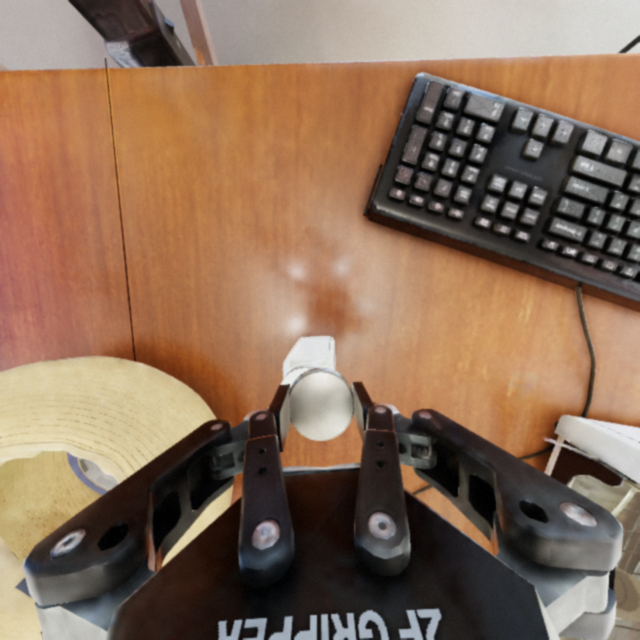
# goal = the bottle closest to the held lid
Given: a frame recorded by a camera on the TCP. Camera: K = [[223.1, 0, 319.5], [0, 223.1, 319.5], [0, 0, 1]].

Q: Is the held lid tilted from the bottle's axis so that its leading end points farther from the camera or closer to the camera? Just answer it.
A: farther

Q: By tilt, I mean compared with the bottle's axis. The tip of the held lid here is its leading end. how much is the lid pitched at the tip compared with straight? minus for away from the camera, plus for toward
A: -17°

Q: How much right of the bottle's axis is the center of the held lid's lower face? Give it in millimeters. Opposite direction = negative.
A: 10.9

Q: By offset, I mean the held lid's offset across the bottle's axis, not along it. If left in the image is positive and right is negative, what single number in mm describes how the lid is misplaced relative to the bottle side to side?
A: -10.9 mm

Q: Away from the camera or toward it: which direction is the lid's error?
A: Toward the camera.

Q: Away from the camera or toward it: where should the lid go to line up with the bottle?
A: Away from it

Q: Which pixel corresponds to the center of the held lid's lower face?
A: (320, 400)

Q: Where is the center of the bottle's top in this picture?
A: (305, 397)

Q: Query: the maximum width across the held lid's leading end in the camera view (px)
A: 68 px

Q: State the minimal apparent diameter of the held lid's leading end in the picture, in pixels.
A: 66 px

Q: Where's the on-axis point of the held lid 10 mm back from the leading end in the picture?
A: (320, 404)

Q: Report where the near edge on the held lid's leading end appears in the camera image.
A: (326, 367)

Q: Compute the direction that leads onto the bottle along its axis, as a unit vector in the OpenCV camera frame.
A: [0.06, -0.15, 0.99]

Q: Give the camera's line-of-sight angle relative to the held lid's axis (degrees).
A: 12 deg

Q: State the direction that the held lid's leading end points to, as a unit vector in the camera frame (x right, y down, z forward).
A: [0.00, 0.13, 0.99]

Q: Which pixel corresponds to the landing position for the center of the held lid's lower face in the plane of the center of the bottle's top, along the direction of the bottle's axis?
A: (321, 396)

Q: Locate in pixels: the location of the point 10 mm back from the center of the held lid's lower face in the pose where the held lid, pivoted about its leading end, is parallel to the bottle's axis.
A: (319, 408)
